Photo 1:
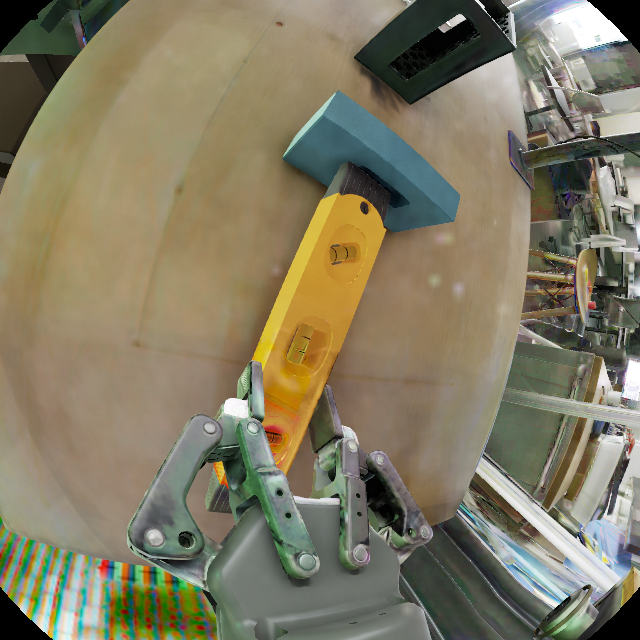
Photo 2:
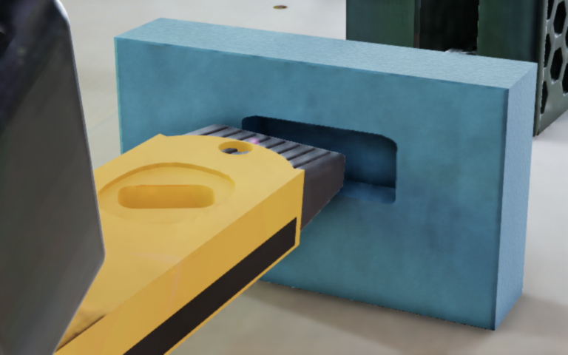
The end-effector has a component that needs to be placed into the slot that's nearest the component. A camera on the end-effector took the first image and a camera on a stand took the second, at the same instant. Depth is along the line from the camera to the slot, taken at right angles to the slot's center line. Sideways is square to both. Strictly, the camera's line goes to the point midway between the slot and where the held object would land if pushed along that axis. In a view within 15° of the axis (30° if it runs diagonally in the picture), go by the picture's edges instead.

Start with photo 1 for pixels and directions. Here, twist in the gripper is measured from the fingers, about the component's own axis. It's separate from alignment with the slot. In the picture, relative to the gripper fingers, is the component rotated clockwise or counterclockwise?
It's rotated clockwise.
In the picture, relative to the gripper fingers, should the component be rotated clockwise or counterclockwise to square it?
It should be rotated counterclockwise.
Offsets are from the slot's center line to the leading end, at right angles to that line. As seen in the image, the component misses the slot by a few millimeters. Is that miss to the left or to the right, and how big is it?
To the left, 10.1 mm
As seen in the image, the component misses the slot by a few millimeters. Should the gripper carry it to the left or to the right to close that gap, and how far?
To the right, 10.1 mm
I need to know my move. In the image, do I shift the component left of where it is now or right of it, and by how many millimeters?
Right of it, 10.1 mm
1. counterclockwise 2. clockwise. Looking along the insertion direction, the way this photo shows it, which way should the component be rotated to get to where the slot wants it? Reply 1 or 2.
1
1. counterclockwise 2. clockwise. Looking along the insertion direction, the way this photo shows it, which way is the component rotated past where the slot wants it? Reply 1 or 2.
2
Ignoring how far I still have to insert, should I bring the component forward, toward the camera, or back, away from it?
I should bring it back.
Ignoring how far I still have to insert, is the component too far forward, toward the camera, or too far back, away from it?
It's too far forward.
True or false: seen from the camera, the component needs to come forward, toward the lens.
False
